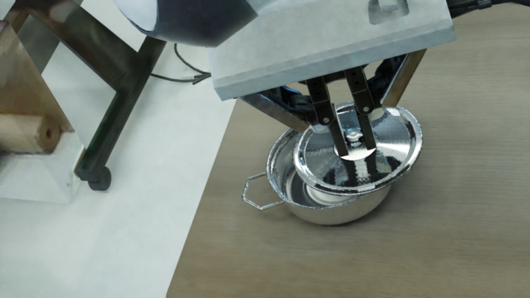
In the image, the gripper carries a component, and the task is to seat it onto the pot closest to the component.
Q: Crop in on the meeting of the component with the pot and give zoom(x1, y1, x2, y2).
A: zoom(220, 0, 500, 280)
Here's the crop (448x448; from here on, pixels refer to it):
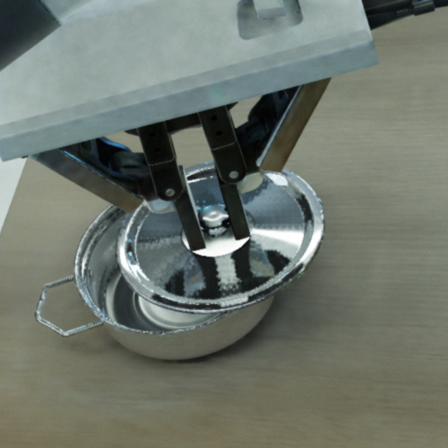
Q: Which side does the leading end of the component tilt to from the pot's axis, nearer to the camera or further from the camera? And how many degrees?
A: nearer, 1°
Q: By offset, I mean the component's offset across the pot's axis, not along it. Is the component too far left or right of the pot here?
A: right
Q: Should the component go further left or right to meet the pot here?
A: left
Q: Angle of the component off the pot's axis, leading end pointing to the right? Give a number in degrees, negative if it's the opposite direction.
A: -1
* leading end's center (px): (218, 235)
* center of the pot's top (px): (175, 250)
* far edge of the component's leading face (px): (196, 168)
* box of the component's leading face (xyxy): [116, 162, 324, 316]
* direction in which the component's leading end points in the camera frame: [0.25, 0.68, 0.68]
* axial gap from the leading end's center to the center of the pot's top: 2 mm
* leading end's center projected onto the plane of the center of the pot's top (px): (219, 238)
